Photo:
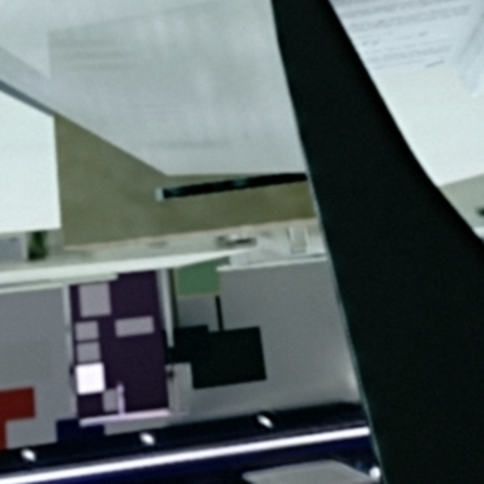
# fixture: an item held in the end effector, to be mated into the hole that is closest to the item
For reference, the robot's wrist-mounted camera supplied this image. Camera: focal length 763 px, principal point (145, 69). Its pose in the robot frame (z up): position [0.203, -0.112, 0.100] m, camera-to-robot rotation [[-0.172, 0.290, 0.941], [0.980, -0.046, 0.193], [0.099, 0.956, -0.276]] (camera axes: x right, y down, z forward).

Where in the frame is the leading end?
(237, 169)
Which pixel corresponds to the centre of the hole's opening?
(233, 184)
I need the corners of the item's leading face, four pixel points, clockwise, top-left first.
(167, 168), (311, 164), (311, 171), (167, 174)
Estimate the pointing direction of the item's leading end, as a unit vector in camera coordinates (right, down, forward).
[0.23, 0.25, 0.94]
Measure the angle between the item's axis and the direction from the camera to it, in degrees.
10
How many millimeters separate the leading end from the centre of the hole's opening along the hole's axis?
Can't tell exactly when looking along the axis: probably 0 to 22 mm. A look from the side would help.
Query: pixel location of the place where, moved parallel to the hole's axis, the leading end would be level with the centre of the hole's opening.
(239, 171)
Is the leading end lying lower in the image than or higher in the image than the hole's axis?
higher
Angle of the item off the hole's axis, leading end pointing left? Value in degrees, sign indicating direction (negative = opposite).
+1
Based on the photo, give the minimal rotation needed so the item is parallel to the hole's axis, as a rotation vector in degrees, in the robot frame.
[0, 0, 1]
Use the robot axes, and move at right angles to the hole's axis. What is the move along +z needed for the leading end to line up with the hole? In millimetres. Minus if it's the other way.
+3.8
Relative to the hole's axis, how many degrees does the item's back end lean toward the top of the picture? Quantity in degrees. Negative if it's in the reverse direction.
0
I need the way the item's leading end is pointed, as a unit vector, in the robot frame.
[0.92, 0.40, 0.00]
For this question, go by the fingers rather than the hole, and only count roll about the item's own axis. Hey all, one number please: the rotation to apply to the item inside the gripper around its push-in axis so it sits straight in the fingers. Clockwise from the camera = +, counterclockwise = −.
-7°
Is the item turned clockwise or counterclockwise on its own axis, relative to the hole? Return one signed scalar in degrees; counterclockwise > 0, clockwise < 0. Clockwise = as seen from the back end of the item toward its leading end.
-6
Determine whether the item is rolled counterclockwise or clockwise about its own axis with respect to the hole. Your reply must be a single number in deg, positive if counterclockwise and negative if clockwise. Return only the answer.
-6
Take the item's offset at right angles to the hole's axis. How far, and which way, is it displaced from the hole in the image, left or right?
1.9 mm right
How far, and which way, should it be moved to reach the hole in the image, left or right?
1.9 mm left
